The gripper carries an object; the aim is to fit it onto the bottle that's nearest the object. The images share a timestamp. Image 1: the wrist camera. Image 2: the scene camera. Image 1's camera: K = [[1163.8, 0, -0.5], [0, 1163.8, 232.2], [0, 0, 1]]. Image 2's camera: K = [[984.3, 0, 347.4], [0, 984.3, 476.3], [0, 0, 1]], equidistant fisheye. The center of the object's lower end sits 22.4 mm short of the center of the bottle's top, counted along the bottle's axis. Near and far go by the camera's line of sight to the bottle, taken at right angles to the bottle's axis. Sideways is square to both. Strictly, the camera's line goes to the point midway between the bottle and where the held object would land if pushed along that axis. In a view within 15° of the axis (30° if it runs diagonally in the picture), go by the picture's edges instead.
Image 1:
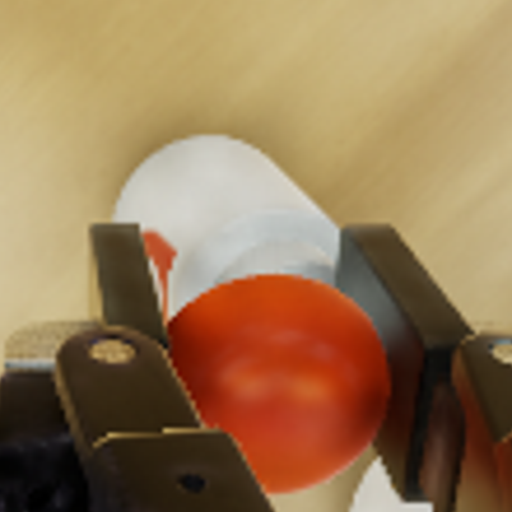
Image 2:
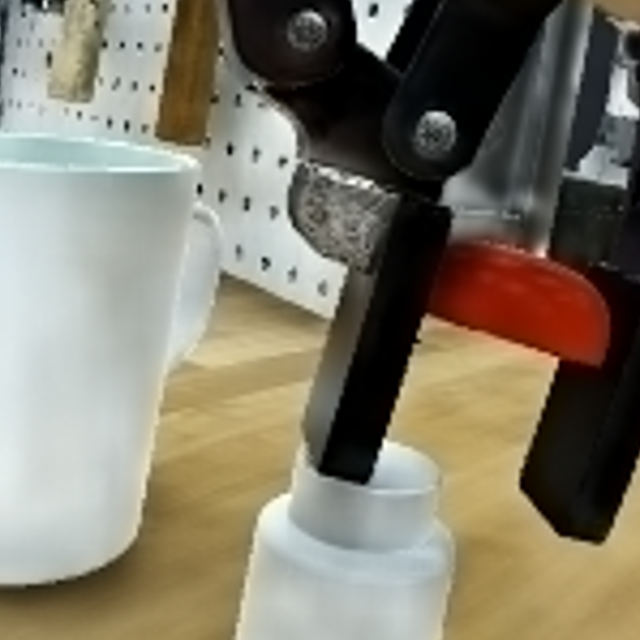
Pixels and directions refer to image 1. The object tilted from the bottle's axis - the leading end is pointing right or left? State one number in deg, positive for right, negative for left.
12

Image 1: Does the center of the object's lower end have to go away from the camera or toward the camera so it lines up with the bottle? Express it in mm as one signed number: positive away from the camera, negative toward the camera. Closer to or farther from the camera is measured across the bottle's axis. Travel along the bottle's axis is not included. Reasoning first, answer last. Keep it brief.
Image 1: leading end at [262, 372], bottle at [298, 331]
Image 2: leading end at [499, 336], bottle at [370, 460]
Let g be the gap along the axis, d the offset away from image 1's camera, and s the offset to the right in image 1
s ≈ -7.4 mm
In image 1 it looks 1.0 mm out along the axis: 0.54 g + 0.84 d + 0.03 s = 1.0
In image 2 it looks 20.3 mm out along the axis: 0.94 g + 0.22 d - 0.28 s = 20.3
Solving: g = 22.4 mm, d = -13.0 mm
Answer: 13.0
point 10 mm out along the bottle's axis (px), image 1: [325, 360]
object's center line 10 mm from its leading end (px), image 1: [277, 419]
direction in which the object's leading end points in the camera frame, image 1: [0.02, -0.47, 0.89]
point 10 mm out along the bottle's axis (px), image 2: [382, 396]
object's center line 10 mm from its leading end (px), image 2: [520, 267]
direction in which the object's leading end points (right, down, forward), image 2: [-0.28, 0.94, 0.20]
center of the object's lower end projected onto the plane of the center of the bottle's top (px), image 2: [468, 482]
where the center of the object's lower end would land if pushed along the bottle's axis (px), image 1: [210, 304]

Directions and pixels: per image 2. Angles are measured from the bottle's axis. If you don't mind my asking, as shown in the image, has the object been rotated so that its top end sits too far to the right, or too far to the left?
Its top end sits 6° too far to the right.

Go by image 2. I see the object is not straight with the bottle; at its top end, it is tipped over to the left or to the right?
It is tipped to the right.
